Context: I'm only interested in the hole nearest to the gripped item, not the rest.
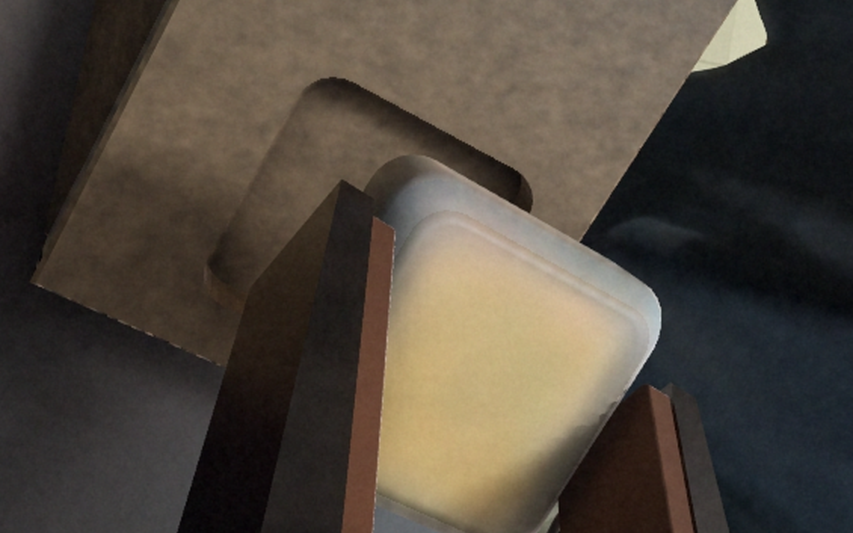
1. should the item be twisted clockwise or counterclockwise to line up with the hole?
counterclockwise

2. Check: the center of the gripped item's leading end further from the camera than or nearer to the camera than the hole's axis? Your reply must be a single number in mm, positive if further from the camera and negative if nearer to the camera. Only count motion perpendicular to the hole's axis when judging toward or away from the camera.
0

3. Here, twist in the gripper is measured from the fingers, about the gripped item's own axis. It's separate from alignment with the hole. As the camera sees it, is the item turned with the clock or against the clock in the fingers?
against

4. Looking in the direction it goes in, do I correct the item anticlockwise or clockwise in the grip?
clockwise

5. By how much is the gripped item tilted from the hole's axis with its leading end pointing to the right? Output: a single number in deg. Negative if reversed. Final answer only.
-7.9

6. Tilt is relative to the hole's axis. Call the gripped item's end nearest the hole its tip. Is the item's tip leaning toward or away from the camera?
It's leaning away from the camera.

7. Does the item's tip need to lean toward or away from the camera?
It needs to lean toward the camera.

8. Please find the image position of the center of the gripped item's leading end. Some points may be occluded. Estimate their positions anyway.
(444, 344)

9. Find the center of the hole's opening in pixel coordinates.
(369, 239)

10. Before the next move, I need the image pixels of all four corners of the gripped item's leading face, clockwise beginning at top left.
(393, 133), (644, 280), (489, 528), (231, 412)

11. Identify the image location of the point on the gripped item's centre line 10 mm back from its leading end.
(469, 375)

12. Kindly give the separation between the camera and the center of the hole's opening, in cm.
17.0 cm

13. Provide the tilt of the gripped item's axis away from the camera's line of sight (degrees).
24.2°

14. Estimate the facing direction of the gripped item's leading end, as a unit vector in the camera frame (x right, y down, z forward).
[-0.27, -0.31, 0.91]

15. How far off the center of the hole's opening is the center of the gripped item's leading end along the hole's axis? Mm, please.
36 mm

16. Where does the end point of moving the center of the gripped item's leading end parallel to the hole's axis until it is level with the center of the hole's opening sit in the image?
(407, 227)
